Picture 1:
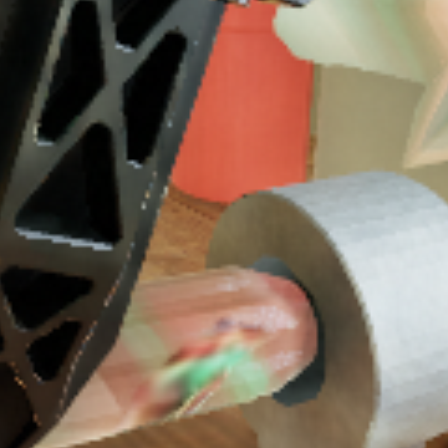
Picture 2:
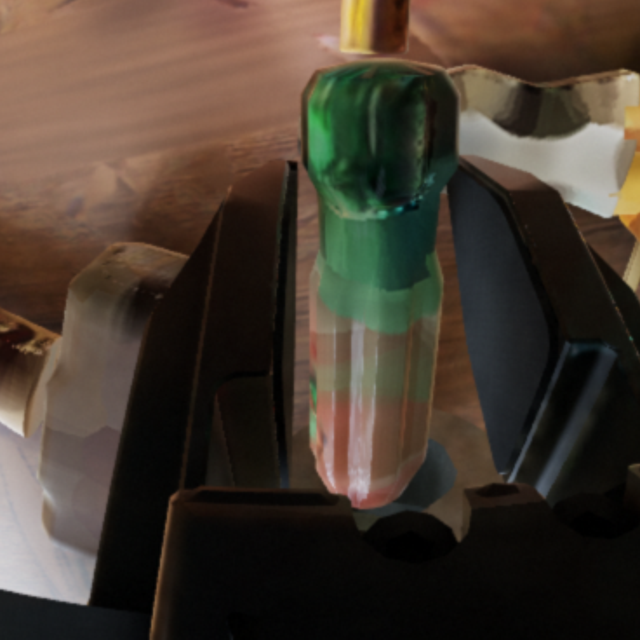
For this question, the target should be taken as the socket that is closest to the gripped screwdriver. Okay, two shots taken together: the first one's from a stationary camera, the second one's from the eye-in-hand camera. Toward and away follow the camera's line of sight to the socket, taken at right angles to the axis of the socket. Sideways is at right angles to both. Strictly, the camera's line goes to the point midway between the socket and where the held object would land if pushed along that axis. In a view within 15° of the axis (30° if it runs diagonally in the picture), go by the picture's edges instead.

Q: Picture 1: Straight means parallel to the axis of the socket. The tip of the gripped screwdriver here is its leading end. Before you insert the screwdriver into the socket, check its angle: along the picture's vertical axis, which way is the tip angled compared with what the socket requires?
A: Down
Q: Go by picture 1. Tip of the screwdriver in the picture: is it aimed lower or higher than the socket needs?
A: lower
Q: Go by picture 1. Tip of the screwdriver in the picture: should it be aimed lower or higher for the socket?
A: higher
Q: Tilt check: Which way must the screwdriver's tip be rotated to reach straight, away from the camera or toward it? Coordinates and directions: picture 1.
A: The tip must be rotated 2° away from the camera.
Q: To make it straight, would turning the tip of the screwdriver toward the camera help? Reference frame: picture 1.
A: No
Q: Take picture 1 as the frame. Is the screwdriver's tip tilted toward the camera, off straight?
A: Yes.
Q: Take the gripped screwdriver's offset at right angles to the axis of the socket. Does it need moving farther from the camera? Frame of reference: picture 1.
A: Yes.
